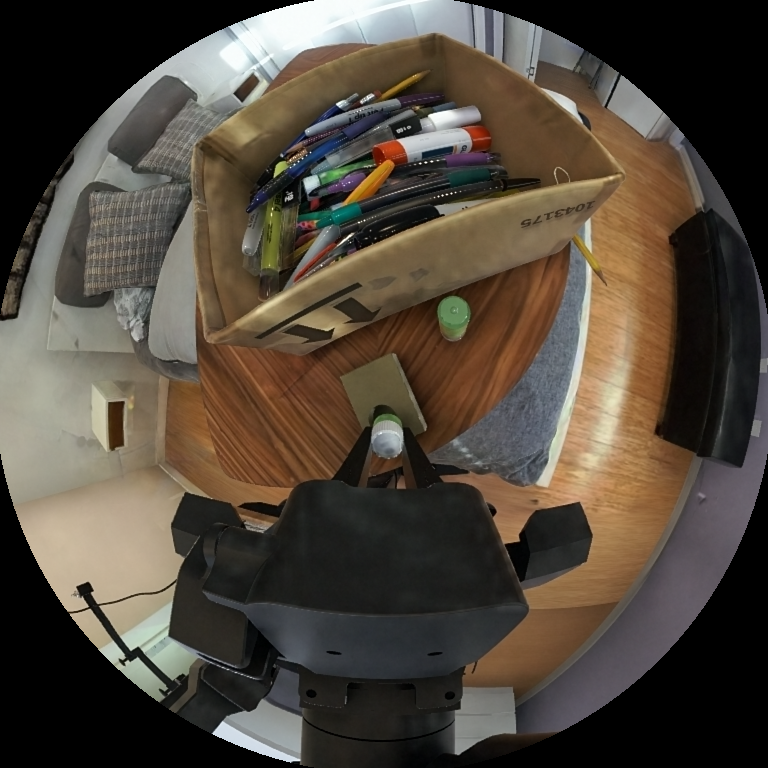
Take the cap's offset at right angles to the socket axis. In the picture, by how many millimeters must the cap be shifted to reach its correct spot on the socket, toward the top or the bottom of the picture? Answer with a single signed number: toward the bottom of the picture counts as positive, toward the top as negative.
-1.8 mm
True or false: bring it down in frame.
False
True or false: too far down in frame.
True
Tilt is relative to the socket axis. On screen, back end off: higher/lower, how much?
Lower, 20°
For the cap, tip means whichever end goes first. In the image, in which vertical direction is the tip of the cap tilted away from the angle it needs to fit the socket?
Up
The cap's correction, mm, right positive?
-6.4 mm
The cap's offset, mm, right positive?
6.4 mm
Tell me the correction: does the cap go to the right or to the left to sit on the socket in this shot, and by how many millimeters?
To the left, 6.4 millimeters
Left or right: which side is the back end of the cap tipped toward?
Right
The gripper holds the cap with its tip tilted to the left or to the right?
The tip is tilted to the left.
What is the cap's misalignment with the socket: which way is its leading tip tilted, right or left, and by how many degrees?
Left, 10 degrees
